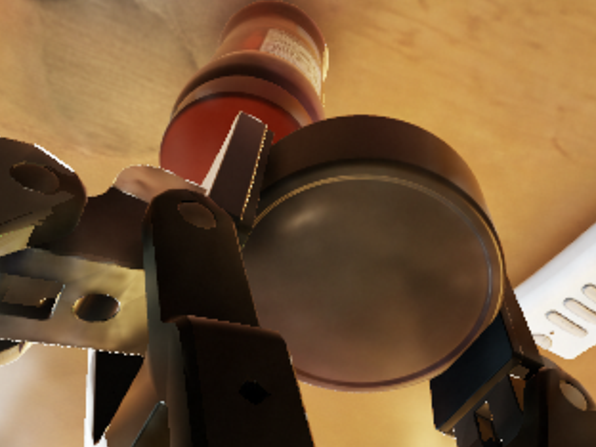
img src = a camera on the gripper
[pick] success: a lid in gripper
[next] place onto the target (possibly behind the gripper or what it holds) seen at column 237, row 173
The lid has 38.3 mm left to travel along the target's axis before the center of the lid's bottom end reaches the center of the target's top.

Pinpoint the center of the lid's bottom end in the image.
[358, 234]
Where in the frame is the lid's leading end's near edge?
[382, 114]
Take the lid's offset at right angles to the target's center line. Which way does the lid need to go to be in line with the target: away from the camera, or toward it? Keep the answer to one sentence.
It needs to go away from the camera.
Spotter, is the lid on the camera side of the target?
Yes
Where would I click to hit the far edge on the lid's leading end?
[340, 329]
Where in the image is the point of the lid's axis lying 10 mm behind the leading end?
[359, 263]
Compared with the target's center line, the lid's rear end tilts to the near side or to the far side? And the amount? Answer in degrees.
1 deg to the far side
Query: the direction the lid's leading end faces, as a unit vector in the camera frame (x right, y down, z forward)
[0.03, -0.55, 0.83]
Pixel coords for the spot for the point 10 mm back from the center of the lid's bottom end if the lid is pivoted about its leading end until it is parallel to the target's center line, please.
[360, 262]
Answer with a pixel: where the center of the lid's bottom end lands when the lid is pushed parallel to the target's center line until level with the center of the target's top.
[353, 153]
